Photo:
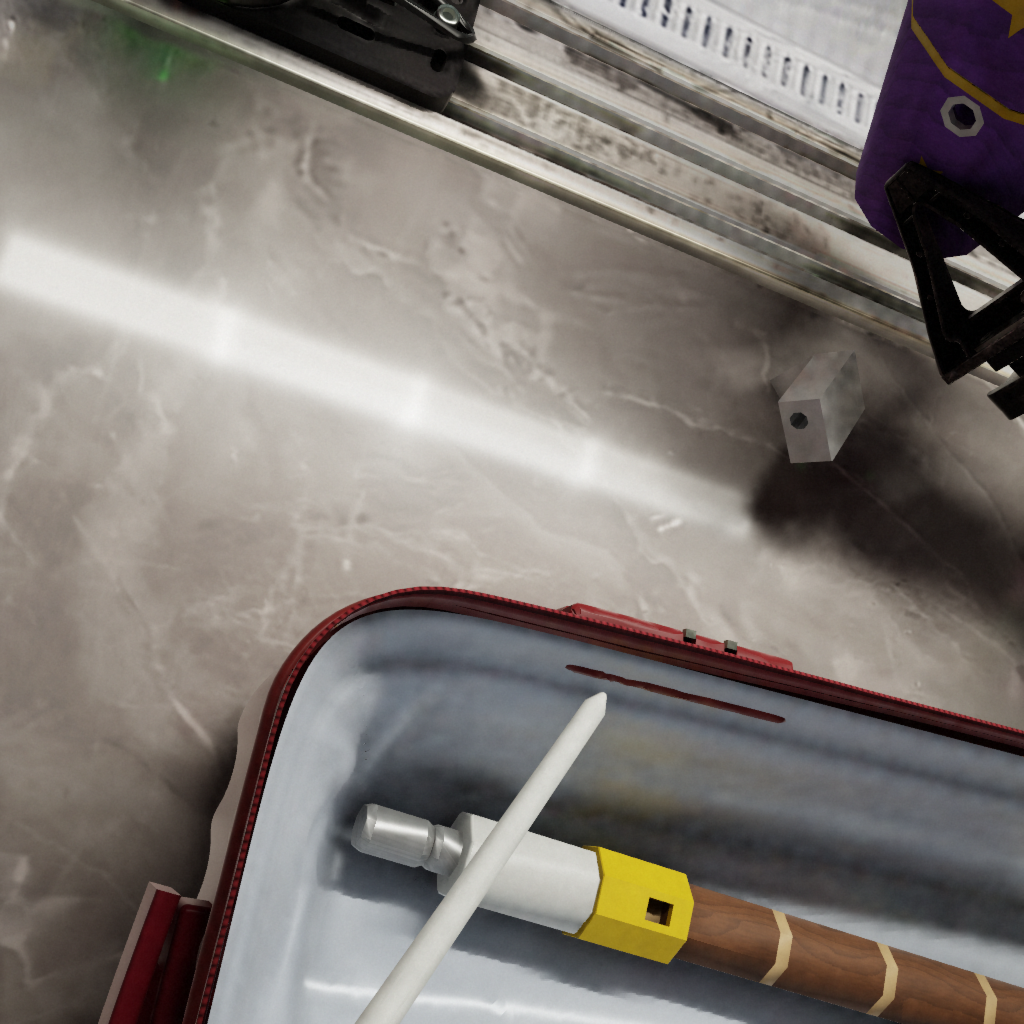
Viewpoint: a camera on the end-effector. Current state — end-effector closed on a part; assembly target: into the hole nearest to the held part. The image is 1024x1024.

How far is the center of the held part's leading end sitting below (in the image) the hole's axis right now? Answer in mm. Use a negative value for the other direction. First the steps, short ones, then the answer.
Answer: Leading end at (603, 695), hole at (798, 420)
Gap along the axis ≈ 183.5 mm
Pushed straight in, it lands at (808, 409)
Its miss has a component of 13.6 px up in the image
Scale that way ≈ 2.39 px/mm
Offset = 13.6 / 2.39 = 5.7 mm
Answer: -5.7

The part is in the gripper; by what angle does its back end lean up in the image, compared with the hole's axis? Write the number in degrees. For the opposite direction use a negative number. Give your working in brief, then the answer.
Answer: Leading end at (603, 695)
50 mm back along its center line: (526, 806)
If it were straight, that would be at (506, 829)
The difference has a component of 26.8 px up in the image
At about 3.22 px/mm, that's 26.8 / 3.22 = 8.3 mm
Its back end leans asin(8.3 / 50) = 10° that way, so its leading end points down in the image
Answer: 10

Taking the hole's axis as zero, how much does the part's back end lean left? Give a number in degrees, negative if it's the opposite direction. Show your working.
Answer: Leading end at (603, 695)
50 mm back along its center line: (526, 806)
If it were straight, that would be at (506, 829)
The difference has a component of 18.9 px right
At about 4.39 px/mm, that's 18.9 / 4.39 = 4.3 mm
Its back end leans asin(4.3 / 50) = 5° that way, so its leading end points left
Answer: -5
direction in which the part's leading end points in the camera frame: [0.40, -0.34, 0.85]
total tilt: 11°
